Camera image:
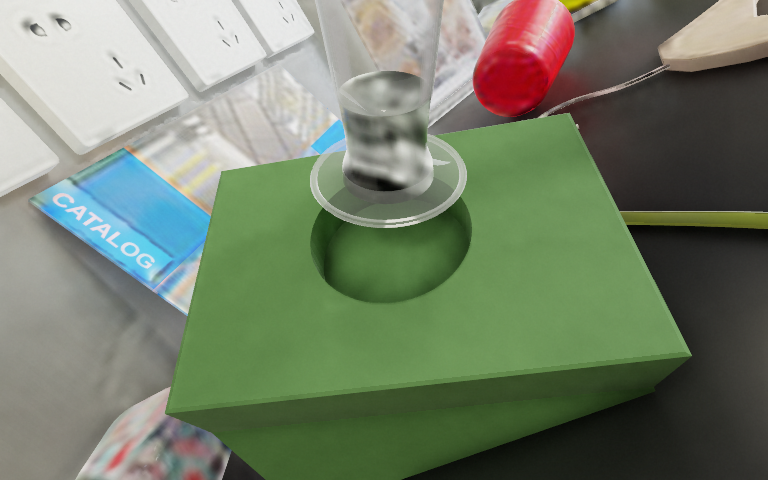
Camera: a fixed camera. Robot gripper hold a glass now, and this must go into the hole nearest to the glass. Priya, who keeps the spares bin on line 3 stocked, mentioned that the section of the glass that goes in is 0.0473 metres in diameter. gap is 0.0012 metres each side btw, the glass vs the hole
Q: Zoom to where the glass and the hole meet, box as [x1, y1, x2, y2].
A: [130, 0, 570, 440]
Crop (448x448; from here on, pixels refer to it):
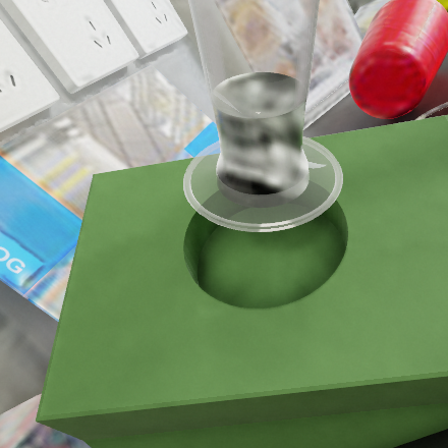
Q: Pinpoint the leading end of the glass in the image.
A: (262, 177)
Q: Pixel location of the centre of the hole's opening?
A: (263, 233)
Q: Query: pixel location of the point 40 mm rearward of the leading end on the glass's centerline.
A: (256, 39)
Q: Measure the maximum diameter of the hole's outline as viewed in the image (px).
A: 167 px
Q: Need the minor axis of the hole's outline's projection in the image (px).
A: 132 px
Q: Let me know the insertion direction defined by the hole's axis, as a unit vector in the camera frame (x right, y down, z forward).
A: [0.16, 0.57, 0.81]
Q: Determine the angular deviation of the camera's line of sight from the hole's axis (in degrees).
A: 37.5°
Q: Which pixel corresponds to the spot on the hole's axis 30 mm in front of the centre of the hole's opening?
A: (244, 161)
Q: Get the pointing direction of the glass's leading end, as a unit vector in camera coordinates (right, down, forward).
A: [0.04, 0.69, 0.72]
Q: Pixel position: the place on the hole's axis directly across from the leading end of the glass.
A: (258, 213)
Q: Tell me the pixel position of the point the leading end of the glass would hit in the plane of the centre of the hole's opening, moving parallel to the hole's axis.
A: (267, 199)
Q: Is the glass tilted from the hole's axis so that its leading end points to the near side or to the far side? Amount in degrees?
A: Near side, 7.3°
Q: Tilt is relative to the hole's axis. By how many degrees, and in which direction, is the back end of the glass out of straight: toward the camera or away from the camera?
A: 7.3°, away from the camera
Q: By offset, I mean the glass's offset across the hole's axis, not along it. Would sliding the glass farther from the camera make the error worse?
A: Yes
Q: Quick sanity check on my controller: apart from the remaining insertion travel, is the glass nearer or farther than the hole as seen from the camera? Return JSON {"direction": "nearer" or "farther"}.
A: {"direction": "farther"}
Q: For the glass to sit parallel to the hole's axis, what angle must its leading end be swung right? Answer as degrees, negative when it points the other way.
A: 8.0
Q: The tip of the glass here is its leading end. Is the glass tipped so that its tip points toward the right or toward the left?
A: Its tip points toward the left.
